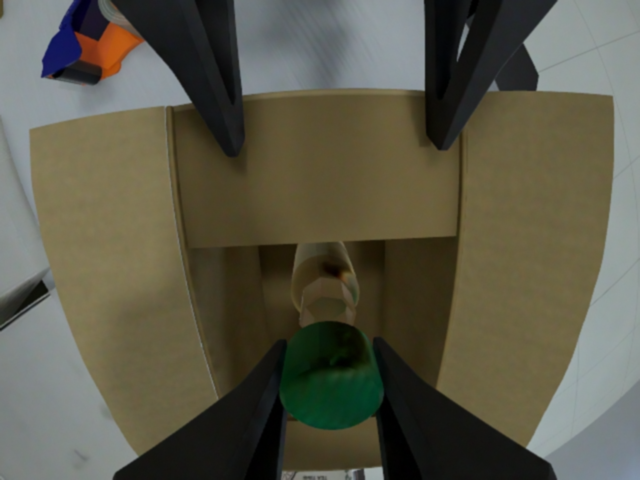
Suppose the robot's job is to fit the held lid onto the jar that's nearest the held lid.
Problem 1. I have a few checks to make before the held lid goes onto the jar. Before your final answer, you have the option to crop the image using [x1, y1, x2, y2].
[220, 230, 430, 440]
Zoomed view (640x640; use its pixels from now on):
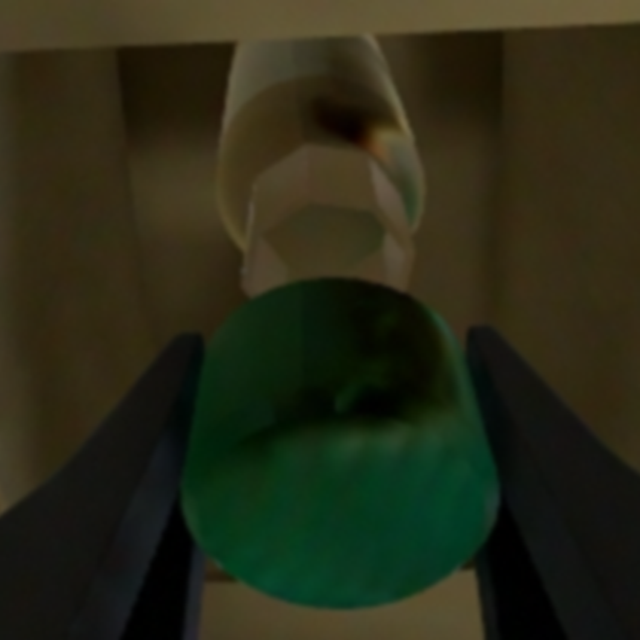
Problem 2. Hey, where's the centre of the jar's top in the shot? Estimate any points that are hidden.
[328, 271]
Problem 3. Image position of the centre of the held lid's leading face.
[334, 390]
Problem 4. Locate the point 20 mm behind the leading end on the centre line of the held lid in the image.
[336, 501]
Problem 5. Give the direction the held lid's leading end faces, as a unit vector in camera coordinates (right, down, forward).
[0.02, -0.23, 0.97]
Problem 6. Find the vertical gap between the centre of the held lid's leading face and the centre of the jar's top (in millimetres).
33.0 mm
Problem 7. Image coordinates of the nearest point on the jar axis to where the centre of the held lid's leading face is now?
[337, 410]
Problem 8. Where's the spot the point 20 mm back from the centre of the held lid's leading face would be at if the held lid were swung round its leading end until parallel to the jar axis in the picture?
[342, 508]
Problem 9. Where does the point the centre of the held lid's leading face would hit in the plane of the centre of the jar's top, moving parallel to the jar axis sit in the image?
[326, 253]
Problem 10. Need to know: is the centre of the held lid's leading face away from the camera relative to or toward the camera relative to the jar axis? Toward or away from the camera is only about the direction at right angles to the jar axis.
Toward
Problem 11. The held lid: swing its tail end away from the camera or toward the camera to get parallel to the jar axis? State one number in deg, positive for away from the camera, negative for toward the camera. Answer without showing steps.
3
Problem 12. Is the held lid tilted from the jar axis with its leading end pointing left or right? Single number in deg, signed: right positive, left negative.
1
